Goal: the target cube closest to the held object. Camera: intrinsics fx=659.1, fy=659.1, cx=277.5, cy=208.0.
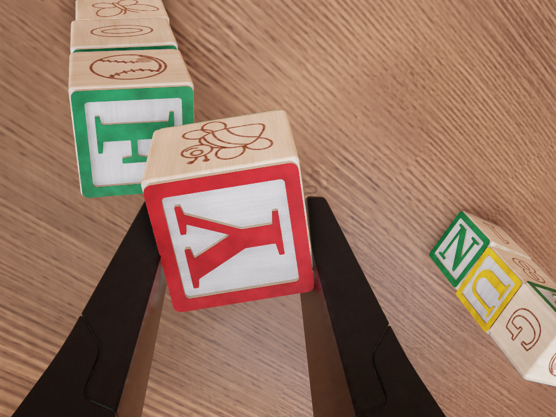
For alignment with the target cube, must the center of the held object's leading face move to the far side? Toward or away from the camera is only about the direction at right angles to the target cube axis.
no

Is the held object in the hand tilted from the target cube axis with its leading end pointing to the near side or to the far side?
far side

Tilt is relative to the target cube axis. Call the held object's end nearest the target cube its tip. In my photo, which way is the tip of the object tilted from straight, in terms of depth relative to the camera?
Away from the camera

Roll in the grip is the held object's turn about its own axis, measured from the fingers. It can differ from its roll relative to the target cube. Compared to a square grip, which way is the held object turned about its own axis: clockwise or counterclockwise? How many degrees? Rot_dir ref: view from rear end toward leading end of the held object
13° counterclockwise

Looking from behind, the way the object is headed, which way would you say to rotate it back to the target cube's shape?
Clockwise.

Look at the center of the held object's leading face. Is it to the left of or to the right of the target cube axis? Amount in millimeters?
19.2 mm right

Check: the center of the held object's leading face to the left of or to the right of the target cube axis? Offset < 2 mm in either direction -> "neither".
right

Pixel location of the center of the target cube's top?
(136, 143)

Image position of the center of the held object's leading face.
(230, 176)

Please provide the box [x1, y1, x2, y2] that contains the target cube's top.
[69, 85, 195, 198]

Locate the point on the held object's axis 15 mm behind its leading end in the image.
(231, 206)

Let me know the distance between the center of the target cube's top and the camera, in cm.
16.9 cm

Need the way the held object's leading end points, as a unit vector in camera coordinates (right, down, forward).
[-0.08, -0.46, 0.88]

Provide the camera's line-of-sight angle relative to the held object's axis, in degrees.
25

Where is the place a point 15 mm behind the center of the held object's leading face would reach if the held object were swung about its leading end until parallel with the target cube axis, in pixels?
(244, 209)

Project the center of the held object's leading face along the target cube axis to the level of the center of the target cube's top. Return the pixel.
(215, 140)
